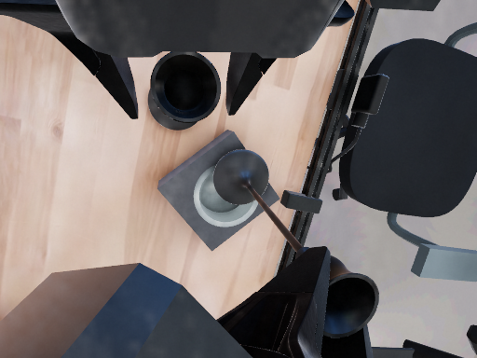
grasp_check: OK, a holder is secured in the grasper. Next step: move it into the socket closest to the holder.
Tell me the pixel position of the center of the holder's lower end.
(241, 177)
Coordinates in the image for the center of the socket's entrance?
(227, 195)
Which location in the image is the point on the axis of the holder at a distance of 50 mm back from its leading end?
(250, 189)
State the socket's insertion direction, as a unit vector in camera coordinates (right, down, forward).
[-0.23, -0.23, 0.95]
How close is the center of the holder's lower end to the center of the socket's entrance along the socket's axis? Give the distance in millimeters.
Can't tell exactly from this far: probably 0 to 27 mm. A closer look would help.
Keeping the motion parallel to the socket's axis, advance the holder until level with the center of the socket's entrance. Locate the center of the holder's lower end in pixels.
(239, 175)
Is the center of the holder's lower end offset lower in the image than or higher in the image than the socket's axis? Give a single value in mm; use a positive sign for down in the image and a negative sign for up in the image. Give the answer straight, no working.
-24.2
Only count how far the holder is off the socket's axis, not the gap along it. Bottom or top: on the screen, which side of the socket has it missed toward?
top
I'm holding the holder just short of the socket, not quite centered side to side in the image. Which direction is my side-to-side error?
Rightward.
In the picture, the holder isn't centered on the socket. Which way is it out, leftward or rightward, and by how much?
Rightward, 15.5 mm
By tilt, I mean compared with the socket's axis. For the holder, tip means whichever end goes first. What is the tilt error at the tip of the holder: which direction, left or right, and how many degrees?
Right, 2°
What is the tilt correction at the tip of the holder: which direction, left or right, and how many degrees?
Left, 2°
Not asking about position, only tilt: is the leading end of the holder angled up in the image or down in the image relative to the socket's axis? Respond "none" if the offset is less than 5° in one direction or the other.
none
